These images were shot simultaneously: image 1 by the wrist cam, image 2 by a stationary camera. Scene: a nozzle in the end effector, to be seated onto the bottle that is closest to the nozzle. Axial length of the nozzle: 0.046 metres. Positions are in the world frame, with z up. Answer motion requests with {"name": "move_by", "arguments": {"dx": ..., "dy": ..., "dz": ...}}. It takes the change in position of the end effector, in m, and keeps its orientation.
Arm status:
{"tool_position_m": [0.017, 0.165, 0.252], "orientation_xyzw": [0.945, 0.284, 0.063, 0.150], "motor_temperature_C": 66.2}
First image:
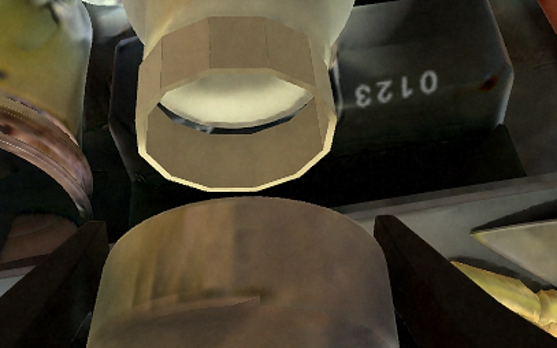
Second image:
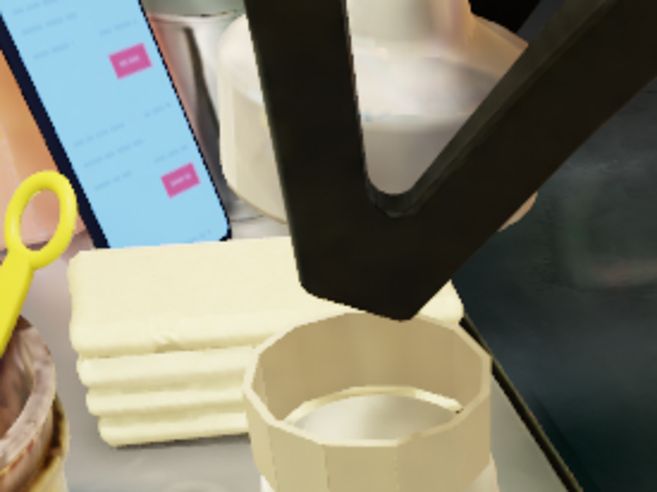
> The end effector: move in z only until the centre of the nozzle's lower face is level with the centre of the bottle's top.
{"name": "move_by", "arguments": {"dx": 0.000, "dy": 0.000, "dz": -0.030}}
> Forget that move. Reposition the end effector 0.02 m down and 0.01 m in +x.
{"name": "move_by", "arguments": {"dx": 0.010, "dy": 0.000, "dz": -0.020}}
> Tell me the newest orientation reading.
[0.945, 0.284, 0.063, 0.150]
